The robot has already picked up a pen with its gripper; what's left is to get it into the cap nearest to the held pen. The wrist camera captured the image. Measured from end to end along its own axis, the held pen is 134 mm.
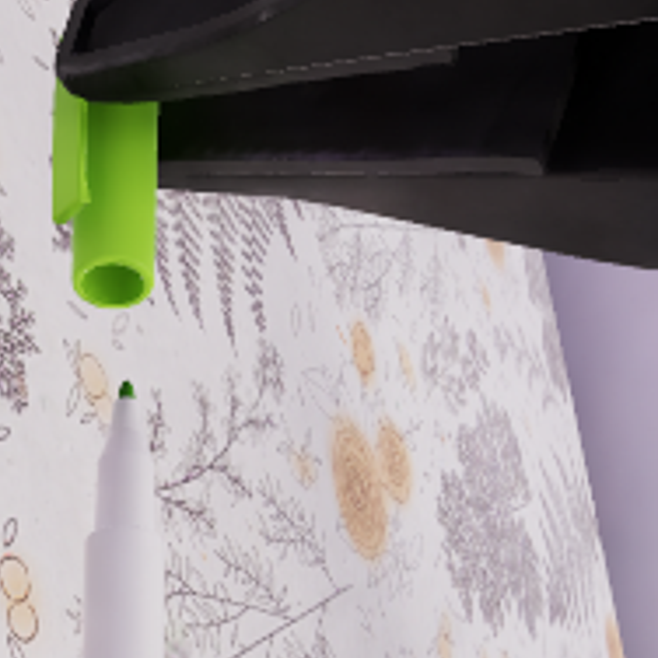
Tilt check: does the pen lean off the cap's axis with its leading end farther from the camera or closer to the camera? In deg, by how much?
0.5 degrees closer
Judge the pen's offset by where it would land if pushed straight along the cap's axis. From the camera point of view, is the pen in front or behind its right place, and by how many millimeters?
Behind, 4 mm
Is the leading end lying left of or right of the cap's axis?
Right
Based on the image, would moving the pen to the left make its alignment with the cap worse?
No
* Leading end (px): (127,380)
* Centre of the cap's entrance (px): (112,284)
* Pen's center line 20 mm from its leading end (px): (124,516)
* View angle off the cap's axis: 53.7 degrees
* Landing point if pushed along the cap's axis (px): (128,301)
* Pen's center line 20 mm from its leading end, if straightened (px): (124,516)
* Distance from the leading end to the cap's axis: 4 mm
